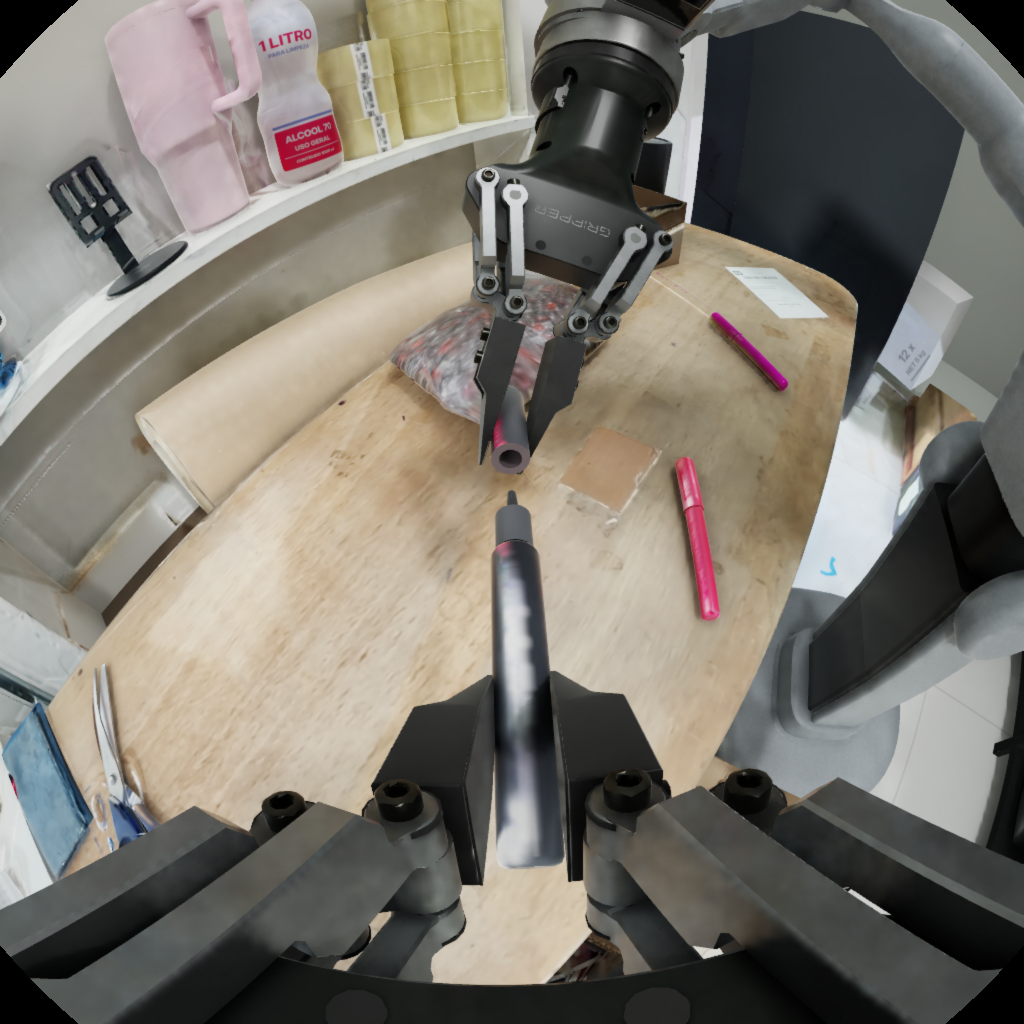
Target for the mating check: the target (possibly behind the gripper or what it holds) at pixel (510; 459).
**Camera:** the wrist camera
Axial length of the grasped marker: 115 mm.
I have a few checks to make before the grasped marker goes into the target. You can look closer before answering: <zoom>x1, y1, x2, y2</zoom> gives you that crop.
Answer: <zoom>410, 390, 580, 560</zoom>
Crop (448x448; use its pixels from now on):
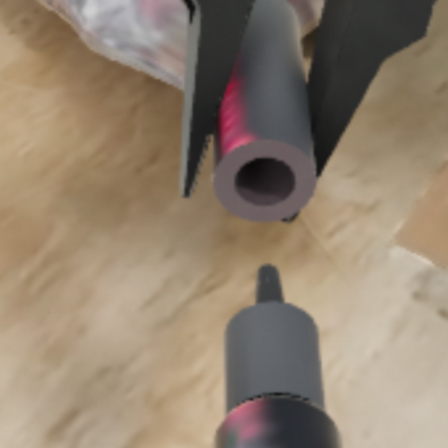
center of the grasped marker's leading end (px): (267, 271)
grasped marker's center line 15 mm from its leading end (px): (272, 351)
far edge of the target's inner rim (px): (266, 206)
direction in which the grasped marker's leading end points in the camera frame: [-0.03, -0.68, 0.73]
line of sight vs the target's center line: 37°
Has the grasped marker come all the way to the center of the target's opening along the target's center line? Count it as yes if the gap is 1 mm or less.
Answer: no
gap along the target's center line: 25.1 mm
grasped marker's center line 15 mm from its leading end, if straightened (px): (272, 352)
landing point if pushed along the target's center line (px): (261, 157)
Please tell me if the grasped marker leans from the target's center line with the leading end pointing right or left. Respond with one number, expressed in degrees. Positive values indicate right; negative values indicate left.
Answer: 0
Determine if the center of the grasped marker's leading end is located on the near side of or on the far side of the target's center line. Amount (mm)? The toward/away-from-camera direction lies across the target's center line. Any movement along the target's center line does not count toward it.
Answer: 4.5 mm to the near side
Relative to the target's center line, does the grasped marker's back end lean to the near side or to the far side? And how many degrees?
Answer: 1° to the near side
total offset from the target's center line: 4.5 mm
